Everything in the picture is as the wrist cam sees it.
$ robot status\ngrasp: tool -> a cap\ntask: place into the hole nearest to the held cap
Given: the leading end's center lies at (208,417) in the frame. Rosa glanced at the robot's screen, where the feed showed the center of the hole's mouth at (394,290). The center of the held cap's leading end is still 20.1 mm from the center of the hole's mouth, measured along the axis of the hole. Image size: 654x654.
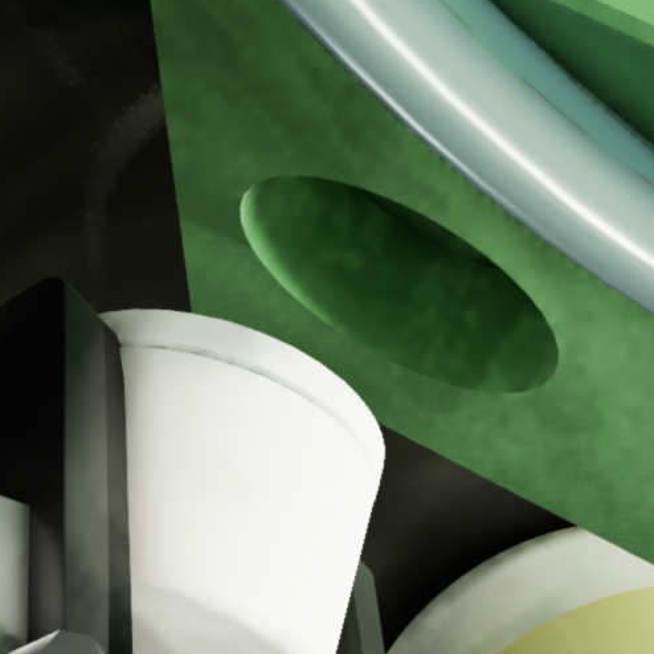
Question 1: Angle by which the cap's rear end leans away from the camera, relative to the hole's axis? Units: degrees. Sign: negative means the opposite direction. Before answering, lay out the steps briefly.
If it were straight, the cap would be seen about 74° from end-on
It's seen about 61° from end-on
Its rear end leans 74 - 61 = 13° toward the camera, so its leading end points away from the camera
Final answer: -13
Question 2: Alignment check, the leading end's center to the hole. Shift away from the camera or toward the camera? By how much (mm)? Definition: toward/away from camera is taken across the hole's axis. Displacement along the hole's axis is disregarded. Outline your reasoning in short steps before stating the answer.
Leading end at (208,417), hole at (394,290)
Gap along the axis ≈ 20.1 mm
Pushed straight in, it lands at (321,232)
Its miss has a component of 12.7 px toward the camera
Scale that way ≈ 4.38 px/mm
Offset = 12.7 / 4.38 = 2.9 mm
Final answer: away, 2.9 mm
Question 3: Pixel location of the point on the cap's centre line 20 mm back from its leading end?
(138,626)
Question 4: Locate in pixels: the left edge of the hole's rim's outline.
(238,197)
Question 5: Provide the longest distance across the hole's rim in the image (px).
357 px
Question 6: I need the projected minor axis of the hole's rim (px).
144 px
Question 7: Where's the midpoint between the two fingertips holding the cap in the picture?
(135,473)
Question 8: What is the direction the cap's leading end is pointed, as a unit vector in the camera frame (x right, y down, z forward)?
[0.26, -0.80, 0.54]
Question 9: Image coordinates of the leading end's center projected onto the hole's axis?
(287,474)
